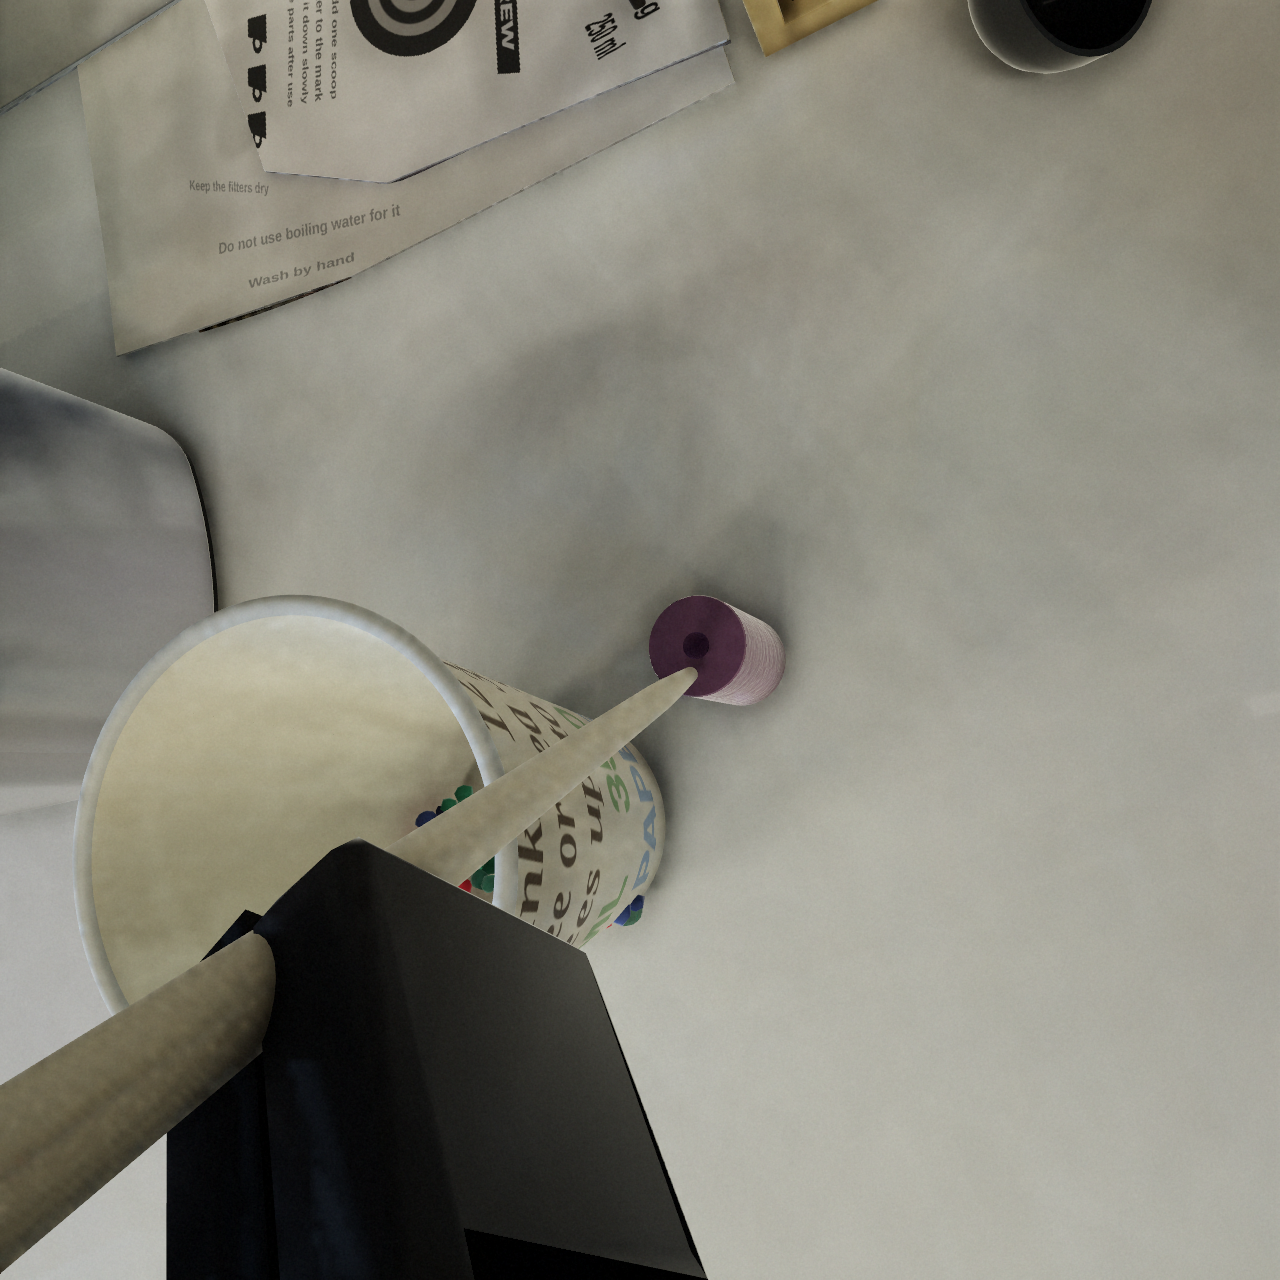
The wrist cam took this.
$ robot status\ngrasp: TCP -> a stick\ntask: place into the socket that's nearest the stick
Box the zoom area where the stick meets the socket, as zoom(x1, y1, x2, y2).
zoom(620, 620, 760, 760)
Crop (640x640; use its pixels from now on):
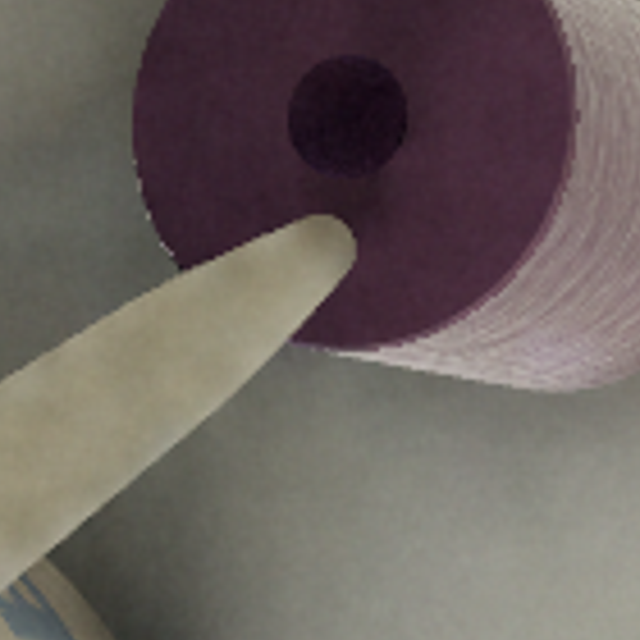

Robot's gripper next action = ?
Swing the stick's rear end 6.0° toward the top of the picture and 13.4° away from the viewer, pivoting on its leading end. Shift the stick 6.4 mm toward the top of the picture and 1.7 mm away from the viewer. Then push it straight in.

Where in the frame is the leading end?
(322, 248)

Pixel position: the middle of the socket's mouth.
(347, 116)

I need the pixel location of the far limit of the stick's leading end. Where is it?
(287, 239)

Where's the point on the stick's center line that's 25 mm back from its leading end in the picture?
(249, 300)

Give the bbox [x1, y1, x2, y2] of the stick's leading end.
[286, 213, 357, 283]

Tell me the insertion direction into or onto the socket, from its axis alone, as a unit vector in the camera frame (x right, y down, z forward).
[0.36, 0.11, 0.93]

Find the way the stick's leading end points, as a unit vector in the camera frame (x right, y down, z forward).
[0.17, -0.06, 0.98]

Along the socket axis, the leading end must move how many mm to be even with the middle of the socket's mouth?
3.2 mm

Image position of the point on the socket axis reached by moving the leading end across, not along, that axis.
(326, 109)

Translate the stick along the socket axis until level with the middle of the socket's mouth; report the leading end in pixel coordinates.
(342, 253)

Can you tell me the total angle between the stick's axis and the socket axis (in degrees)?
14.7°
